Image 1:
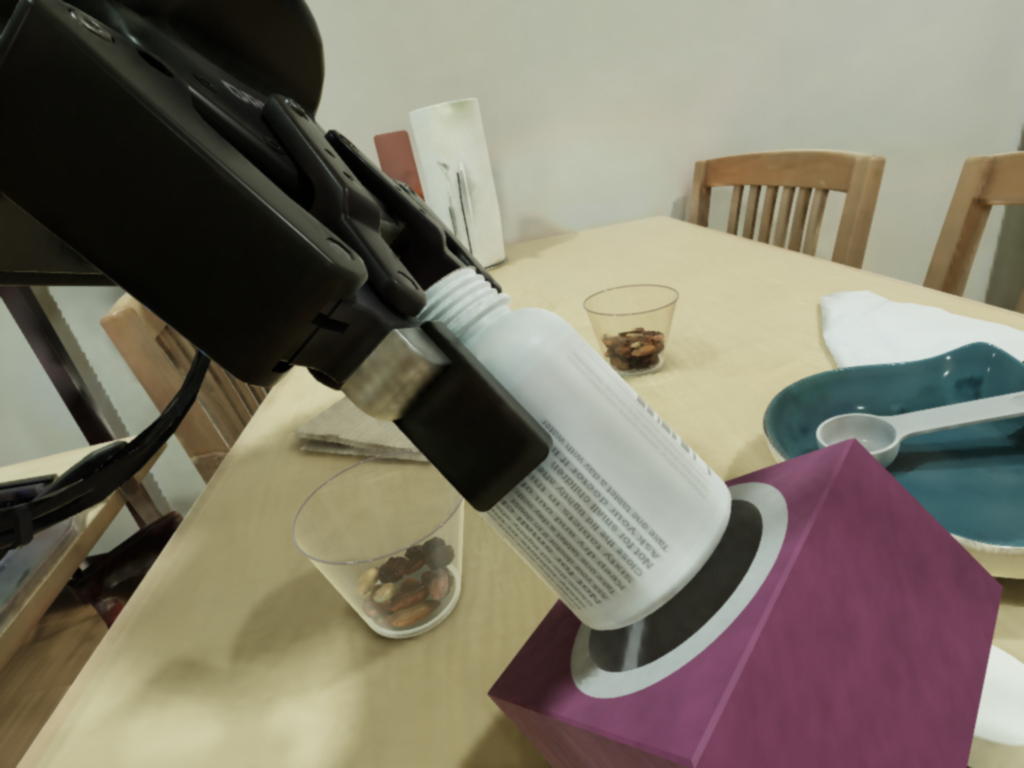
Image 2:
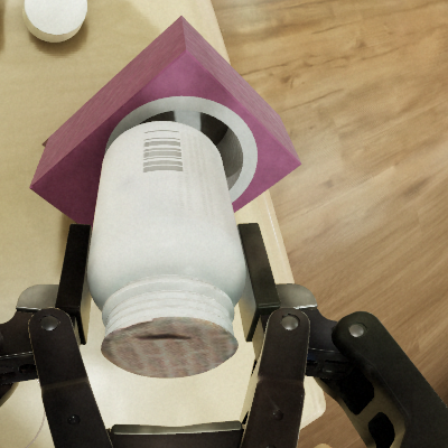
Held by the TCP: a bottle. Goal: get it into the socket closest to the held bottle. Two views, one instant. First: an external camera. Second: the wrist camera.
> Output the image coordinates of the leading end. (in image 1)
[657, 556]

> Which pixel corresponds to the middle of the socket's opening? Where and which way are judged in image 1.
[669, 578]

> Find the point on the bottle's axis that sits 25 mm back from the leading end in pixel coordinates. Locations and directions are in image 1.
[589, 486]

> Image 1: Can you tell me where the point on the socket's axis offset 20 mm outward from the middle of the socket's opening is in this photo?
[611, 517]

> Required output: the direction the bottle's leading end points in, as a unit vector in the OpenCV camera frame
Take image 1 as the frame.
[0.70, 0.72, -0.04]

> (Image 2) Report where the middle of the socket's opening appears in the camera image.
[181, 164]

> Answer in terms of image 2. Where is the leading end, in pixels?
[162, 168]

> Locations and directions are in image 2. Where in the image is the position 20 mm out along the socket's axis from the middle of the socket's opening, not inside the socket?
[183, 194]

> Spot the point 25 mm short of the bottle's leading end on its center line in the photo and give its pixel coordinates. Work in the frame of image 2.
[163, 208]

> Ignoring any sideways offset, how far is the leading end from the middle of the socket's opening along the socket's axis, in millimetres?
2.8 mm

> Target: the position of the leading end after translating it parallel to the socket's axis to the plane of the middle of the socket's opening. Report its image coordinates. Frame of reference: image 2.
[162, 165]

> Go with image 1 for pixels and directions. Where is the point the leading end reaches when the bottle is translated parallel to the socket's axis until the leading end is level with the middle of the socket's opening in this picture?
[665, 564]

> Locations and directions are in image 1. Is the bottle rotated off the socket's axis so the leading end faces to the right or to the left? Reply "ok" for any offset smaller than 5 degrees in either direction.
ok

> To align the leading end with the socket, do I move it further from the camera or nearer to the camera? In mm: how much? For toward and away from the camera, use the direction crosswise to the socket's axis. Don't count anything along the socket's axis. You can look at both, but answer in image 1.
nearer, 8.0 mm
